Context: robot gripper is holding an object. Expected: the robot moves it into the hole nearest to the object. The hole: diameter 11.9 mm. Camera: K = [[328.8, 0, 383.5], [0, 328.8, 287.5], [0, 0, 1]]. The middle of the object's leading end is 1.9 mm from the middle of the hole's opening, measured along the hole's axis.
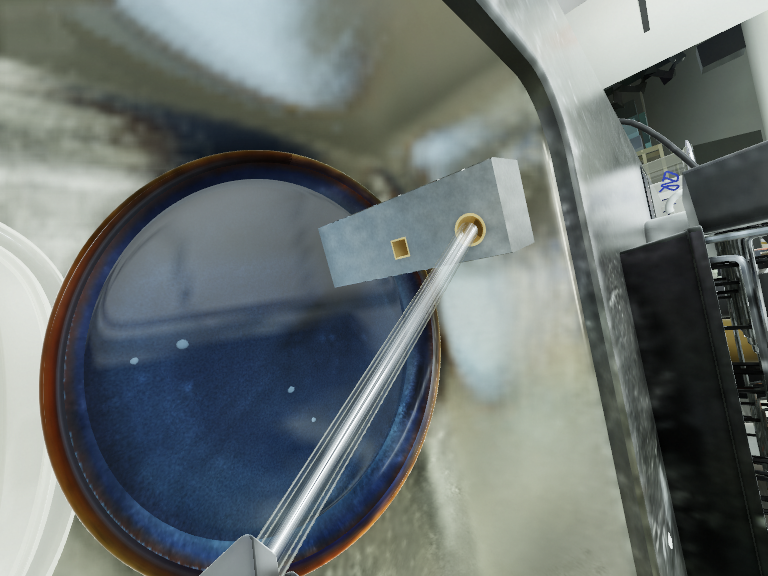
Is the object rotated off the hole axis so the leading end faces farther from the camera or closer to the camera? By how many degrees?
Farther, 1°
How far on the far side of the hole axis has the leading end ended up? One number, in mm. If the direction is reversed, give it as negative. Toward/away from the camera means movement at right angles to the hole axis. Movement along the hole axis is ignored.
0
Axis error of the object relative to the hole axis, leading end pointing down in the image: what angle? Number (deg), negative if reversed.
-24
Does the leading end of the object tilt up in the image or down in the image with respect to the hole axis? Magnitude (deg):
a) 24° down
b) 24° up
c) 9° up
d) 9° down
b
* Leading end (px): (468, 230)
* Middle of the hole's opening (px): (469, 229)
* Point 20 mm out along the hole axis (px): (446, 236)
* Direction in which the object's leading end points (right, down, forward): [0.47, -0.61, 0.64]
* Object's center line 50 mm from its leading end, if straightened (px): (397, 249)
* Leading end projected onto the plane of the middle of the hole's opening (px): (470, 229)
